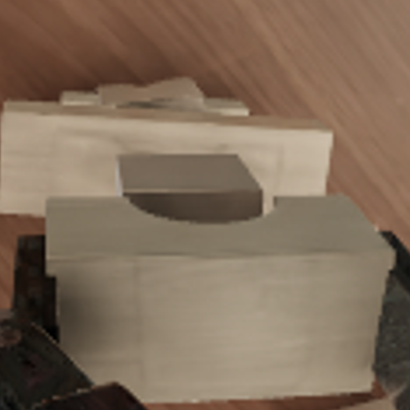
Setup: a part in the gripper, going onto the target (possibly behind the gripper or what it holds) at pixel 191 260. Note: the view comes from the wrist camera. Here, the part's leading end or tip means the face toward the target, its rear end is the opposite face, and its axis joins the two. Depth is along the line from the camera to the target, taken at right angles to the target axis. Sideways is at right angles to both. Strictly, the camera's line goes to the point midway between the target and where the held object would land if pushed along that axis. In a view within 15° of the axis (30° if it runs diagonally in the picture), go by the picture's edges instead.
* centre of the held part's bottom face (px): (196, 262)
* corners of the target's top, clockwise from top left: (121, 190), (266, 188), (256, 324), (119, 327)
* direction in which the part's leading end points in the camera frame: [-0.02, -0.29, 0.96]
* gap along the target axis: 3 mm
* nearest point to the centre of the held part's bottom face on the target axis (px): (193, 264)
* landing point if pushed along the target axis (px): (194, 258)
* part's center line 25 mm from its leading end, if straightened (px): (215, 315)
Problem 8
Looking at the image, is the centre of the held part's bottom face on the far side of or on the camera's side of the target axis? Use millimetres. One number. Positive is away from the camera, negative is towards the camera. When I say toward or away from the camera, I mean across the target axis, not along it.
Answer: 0
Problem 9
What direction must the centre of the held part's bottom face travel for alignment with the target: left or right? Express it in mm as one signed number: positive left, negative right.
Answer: 1
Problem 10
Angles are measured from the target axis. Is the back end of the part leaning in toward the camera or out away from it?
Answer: away
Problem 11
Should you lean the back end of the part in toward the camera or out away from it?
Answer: toward
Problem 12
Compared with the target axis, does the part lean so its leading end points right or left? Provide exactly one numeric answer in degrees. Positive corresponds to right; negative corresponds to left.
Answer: -1
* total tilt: 3°
